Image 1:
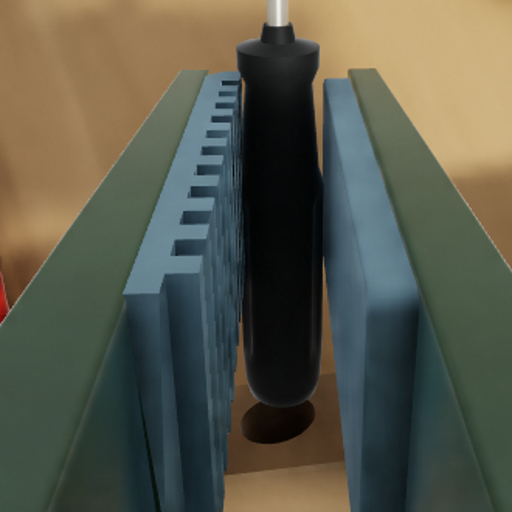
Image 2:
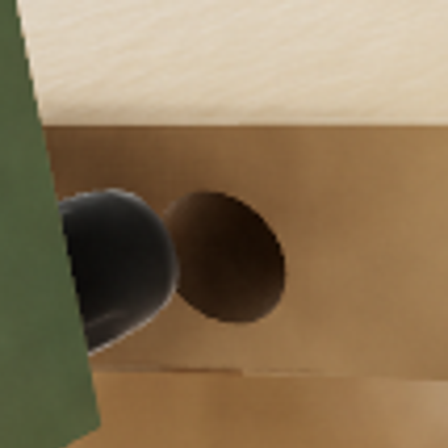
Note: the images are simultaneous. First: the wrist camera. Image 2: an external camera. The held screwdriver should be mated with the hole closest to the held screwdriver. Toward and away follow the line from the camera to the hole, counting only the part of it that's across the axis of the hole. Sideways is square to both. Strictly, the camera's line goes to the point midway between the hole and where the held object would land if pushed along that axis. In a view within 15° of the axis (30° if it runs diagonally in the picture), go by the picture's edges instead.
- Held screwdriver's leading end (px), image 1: (283, 388)
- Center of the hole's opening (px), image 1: (277, 418)
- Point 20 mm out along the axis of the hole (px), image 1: (251, 292)
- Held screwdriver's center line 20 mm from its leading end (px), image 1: (281, 261)
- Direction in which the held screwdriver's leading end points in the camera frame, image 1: [0.00, 0.93, 0.38]
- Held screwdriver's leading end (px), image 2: (136, 249)
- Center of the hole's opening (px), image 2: (221, 259)
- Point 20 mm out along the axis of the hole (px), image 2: (98, 385)
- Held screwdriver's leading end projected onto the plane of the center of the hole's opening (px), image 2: (181, 207)
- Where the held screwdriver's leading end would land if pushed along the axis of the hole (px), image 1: (292, 434)

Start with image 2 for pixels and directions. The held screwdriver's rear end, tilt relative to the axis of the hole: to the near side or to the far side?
Far side

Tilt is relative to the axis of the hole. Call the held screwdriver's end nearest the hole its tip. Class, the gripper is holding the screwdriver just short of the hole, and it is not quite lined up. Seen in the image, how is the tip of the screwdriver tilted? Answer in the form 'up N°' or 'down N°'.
down 13°

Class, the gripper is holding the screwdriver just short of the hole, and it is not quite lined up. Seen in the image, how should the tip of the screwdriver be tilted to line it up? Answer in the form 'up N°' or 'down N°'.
up 13°

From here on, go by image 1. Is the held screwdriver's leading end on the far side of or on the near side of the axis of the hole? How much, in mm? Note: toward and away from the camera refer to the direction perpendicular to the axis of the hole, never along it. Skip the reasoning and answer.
5 mm to the near side

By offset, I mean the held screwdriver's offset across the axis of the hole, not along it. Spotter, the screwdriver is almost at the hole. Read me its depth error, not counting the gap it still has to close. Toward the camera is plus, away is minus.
+5 mm

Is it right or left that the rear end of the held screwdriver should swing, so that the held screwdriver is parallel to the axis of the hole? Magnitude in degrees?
8° left

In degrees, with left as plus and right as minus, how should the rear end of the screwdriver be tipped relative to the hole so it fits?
+8°
